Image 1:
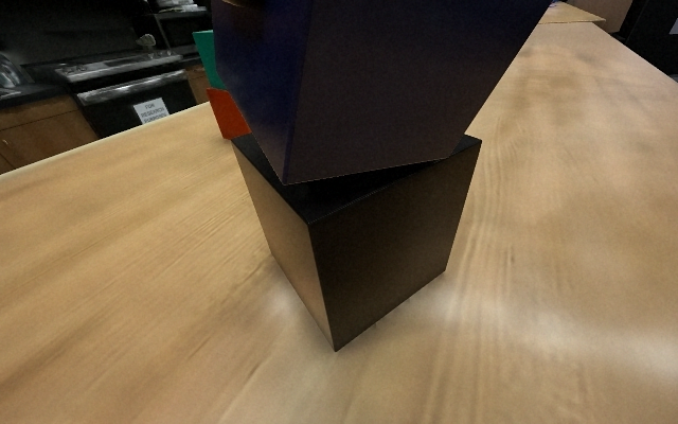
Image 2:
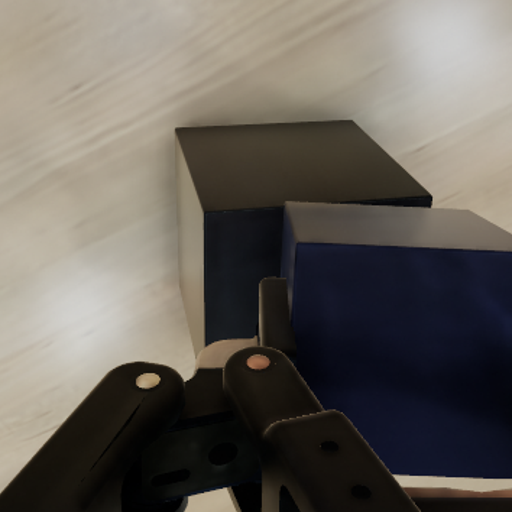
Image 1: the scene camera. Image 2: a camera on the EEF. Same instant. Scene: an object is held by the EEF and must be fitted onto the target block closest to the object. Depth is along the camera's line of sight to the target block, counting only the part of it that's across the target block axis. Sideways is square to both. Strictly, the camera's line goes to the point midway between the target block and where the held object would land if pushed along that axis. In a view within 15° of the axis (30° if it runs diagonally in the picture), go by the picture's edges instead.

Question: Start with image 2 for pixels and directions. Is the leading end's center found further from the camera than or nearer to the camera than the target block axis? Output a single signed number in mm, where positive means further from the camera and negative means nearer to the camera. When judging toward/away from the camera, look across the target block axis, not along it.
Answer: -4.3
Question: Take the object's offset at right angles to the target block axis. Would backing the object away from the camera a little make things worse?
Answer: No
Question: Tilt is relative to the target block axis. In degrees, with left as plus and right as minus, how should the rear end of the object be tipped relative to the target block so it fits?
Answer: -3°
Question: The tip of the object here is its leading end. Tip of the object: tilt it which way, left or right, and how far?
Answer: 3° to the left
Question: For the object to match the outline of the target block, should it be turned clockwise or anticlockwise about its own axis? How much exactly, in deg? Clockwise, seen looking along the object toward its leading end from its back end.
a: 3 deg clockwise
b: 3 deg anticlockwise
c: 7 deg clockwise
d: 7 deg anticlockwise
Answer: b
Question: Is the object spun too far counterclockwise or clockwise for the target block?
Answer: Clockwise
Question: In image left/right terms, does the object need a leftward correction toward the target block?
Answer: Yes
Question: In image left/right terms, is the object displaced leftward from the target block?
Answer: No
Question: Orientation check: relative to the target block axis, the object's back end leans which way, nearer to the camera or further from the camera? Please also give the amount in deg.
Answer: Nearer, 20 deg
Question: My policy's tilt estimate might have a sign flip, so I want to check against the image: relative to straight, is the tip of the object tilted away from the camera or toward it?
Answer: The tip is tilted away from the camera.
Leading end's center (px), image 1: (332, 115)
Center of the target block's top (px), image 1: (344, 138)
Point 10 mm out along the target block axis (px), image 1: (342, 110)
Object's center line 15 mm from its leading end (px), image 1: (346, 57)
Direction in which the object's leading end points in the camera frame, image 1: [-0.25, 0.68, 0.69]
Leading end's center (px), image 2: (369, 293)
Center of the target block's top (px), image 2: (315, 304)
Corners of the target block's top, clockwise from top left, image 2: (202, 211), (435, 195), (405, 378), (204, 404)
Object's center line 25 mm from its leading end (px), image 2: (386, 325)
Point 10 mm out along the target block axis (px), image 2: (325, 323)
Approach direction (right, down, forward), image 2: [-0.21, -0.46, 0.86]
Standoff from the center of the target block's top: 13.4 mm
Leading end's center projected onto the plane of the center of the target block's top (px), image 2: (353, 268)
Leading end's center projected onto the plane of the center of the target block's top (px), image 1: (336, 158)
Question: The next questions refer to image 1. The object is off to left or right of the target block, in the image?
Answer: Left
